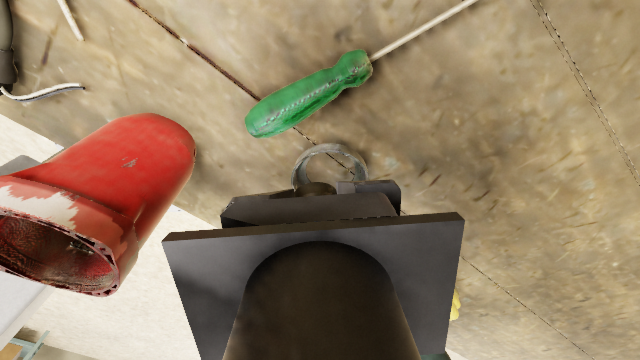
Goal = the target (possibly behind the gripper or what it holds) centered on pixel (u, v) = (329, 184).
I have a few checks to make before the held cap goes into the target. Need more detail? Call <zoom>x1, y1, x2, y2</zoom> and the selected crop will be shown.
<zoom>240, 70, 420, 250</zoom>
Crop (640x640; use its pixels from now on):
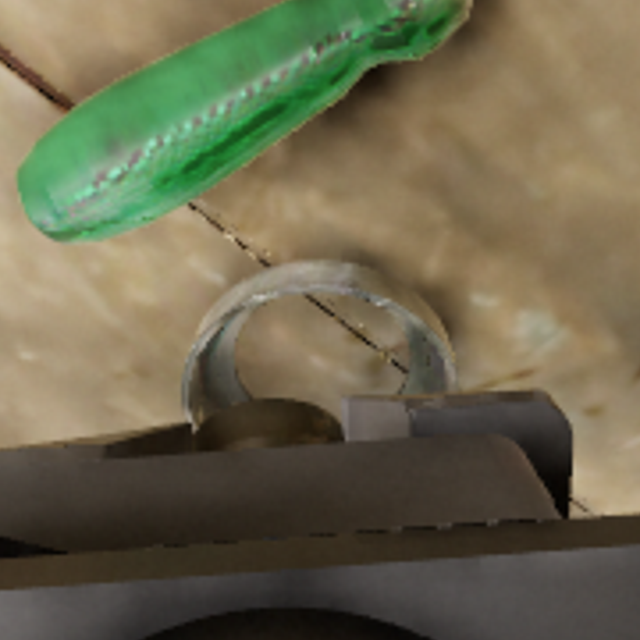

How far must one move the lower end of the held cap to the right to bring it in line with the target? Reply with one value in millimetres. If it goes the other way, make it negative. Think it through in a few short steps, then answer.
Leading end at (268, 439), target at (319, 405)
Gap along the axis ≈ 17.6 mm
Pushed straight in, it lands at (273, 387)
Its miss has a component of 47.2 px to the left
Scale that way ≈ 4.49 px/mm
Offset = 47.2 / 4.49 = 10.5 mm
=> 10.5

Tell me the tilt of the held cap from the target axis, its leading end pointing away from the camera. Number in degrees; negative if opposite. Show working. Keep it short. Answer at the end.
Leading end at (268, 439)
10 mm back along its center line: (271, 482)
If it were straight, that would be at (265, 472)
The difference has a component of 10.4 px further from the camera
At about 3.65 px/mm, that's 10.4 / 3.65 = 2.8 mm
Its tail end leans asin(2.8 / 10) = 16° that way, so its leading end points nearer to the camera
=> -16

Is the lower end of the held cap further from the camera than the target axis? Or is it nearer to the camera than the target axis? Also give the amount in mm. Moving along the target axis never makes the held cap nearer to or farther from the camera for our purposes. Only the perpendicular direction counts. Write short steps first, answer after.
Leading end at (268, 439), target at (319, 405)
Gap along the axis ≈ 17.6 mm
Pushed straight in, it lands at (273, 387)
Its miss has a component of 14.5 px nearer to the camera
Scale that way ≈ 3.51 px/mm
Offset = 14.5 / 3.51 = 4.1 mm
=> Nearer, 4.1 mm
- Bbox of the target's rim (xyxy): [188, 294, 451, 499]
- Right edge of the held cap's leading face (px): (344, 437)
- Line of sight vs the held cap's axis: 58°
